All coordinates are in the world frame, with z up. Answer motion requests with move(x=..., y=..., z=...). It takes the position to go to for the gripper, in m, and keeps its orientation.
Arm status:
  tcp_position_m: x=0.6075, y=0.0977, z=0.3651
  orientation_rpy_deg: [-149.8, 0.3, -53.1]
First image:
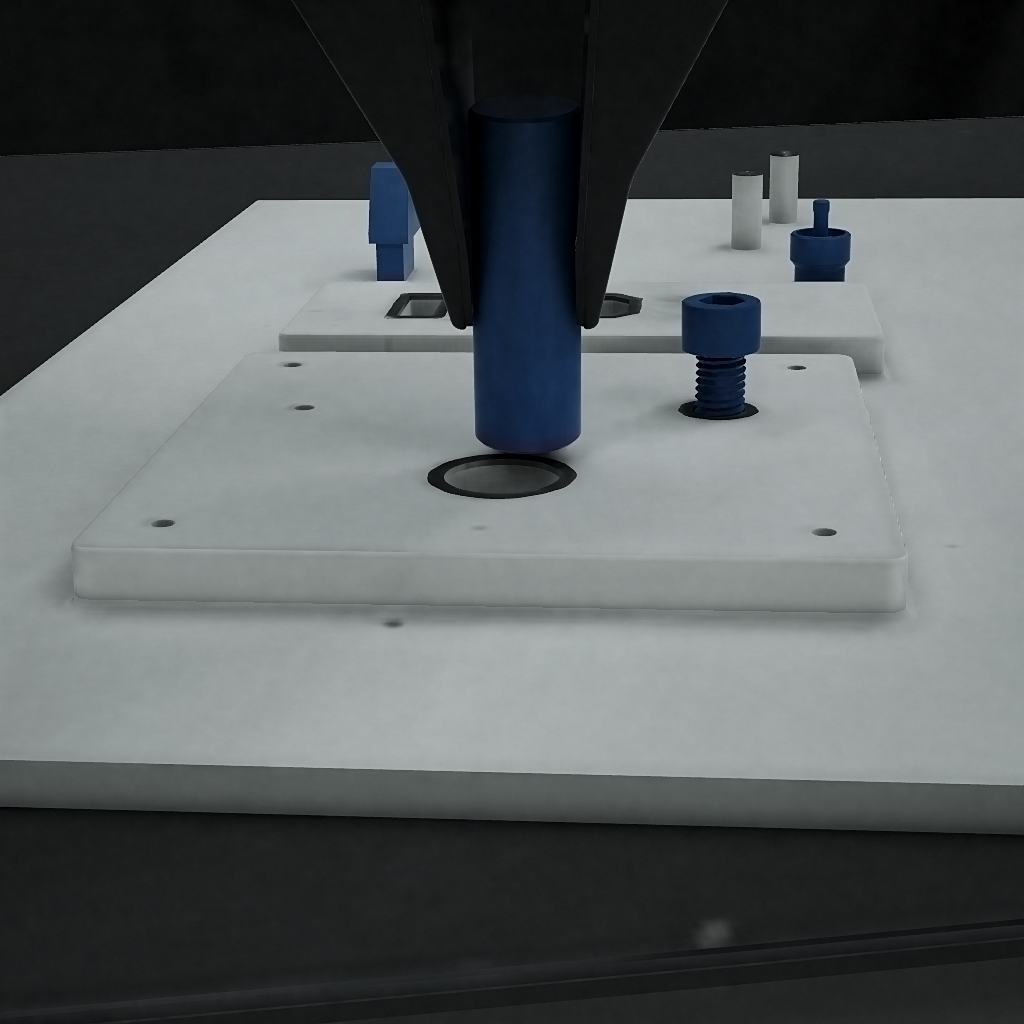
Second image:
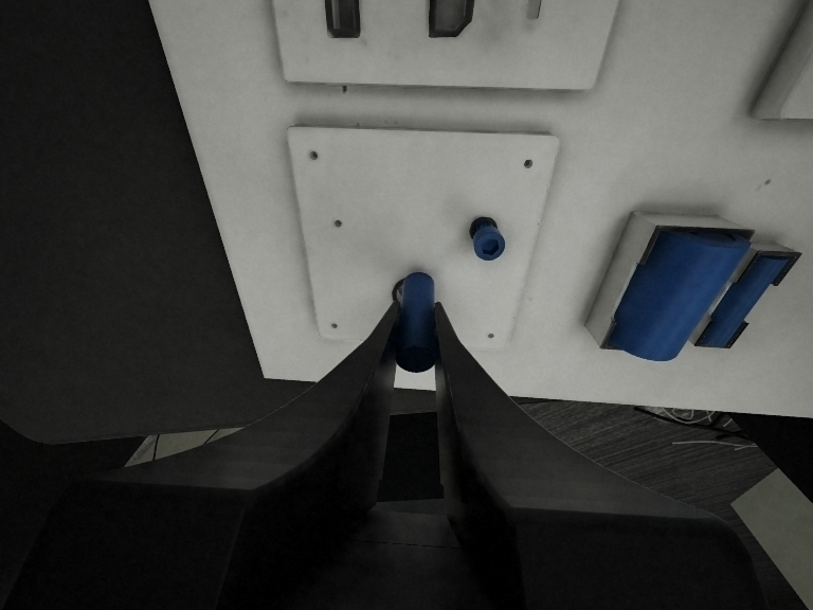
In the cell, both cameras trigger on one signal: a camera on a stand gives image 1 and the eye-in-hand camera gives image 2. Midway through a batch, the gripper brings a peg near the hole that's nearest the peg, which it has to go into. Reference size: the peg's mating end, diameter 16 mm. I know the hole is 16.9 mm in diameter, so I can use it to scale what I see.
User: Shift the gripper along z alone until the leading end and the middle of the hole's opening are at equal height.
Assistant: move(x=0.6075, y=0.0977, z=0.3614)
